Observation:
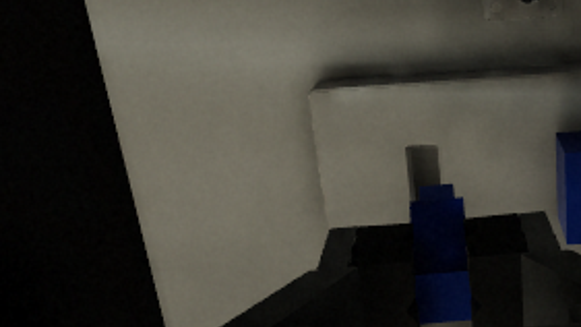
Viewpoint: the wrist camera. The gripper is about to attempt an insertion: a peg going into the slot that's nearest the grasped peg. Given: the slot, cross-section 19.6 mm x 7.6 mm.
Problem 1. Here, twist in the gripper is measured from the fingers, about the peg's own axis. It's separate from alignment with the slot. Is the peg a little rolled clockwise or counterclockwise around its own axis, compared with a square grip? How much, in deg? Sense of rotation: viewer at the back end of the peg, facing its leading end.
0°
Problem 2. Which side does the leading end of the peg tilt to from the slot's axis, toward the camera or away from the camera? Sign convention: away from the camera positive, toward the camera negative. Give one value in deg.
-4
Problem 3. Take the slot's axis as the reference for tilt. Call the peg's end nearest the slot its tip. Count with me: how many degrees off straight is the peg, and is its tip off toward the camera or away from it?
4 degrees, toward the camera.
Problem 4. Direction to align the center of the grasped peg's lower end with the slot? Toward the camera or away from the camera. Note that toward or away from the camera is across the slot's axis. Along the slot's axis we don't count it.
Away
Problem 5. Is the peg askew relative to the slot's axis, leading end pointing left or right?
Left
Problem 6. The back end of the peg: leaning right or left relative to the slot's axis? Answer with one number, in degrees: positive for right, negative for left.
4
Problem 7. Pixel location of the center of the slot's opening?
(425, 184)
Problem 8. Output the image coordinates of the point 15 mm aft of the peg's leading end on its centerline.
(442, 265)
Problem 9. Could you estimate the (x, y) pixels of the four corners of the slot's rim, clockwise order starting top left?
(404, 146), (437, 144), (444, 221), (413, 223)
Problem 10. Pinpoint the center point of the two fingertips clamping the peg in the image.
(441, 251)
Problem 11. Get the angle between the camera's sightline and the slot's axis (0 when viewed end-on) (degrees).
21
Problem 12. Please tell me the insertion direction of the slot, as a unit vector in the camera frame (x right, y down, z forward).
[0.02, -0.33, 0.94]
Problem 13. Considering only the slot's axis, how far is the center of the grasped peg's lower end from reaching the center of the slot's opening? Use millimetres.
25.3 mm
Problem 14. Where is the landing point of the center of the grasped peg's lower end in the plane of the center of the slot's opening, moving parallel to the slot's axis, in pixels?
(444, 183)
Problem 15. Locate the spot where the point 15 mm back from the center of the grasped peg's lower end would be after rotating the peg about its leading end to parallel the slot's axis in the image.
(436, 260)
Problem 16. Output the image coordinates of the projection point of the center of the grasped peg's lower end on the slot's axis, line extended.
(417, 228)
